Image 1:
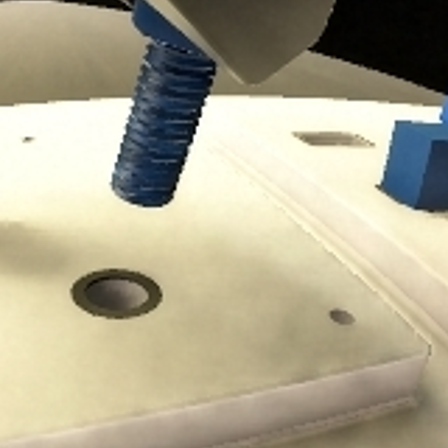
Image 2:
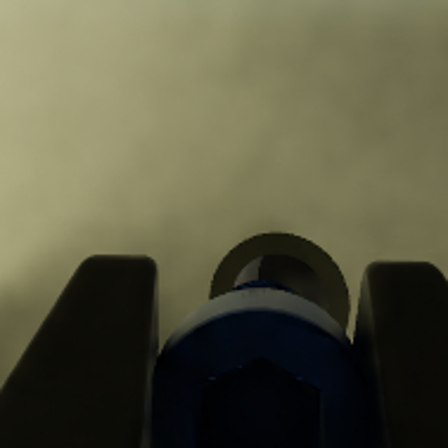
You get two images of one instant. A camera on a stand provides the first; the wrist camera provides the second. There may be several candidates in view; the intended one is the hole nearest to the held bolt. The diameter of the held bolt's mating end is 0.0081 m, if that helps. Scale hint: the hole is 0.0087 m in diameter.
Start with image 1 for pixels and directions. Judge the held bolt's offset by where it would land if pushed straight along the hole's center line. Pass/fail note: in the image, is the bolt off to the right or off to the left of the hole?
Off to the right
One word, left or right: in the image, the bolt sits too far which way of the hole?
right
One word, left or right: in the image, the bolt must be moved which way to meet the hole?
left
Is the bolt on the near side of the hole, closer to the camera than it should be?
Yes
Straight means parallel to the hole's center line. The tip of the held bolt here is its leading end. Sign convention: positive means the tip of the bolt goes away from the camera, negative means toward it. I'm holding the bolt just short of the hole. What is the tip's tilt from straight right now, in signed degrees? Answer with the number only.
8
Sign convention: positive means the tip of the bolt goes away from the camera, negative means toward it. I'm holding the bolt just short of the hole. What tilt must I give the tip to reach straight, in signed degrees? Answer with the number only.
-8
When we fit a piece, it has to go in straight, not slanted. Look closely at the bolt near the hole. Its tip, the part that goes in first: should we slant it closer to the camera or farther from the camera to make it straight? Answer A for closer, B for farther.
A
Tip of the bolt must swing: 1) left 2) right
2
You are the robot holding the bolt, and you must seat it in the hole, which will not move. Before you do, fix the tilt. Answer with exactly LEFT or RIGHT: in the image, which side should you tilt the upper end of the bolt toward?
LEFT
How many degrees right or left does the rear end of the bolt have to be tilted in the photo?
12° left.
